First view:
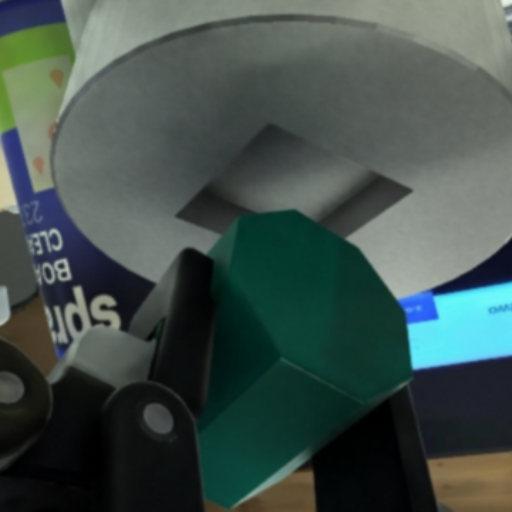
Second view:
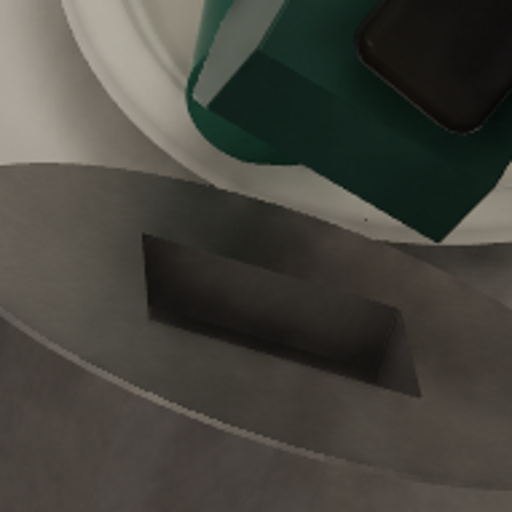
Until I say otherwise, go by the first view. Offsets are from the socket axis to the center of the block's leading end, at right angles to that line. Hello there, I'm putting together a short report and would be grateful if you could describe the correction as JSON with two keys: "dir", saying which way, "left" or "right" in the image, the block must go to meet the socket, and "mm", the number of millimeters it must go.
{"dir": "right", "mm": 4}
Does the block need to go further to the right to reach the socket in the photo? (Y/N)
Y
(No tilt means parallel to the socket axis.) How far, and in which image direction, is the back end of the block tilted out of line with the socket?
3° to the left
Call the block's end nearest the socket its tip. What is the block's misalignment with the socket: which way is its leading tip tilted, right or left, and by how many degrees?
Right, 3 degrees
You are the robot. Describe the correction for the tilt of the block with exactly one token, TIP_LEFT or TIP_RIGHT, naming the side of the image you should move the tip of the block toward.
TIP_LEFT
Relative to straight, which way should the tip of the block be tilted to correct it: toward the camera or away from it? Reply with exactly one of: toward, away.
toward
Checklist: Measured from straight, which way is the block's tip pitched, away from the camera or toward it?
The tip is pitched 18° away from the camera.
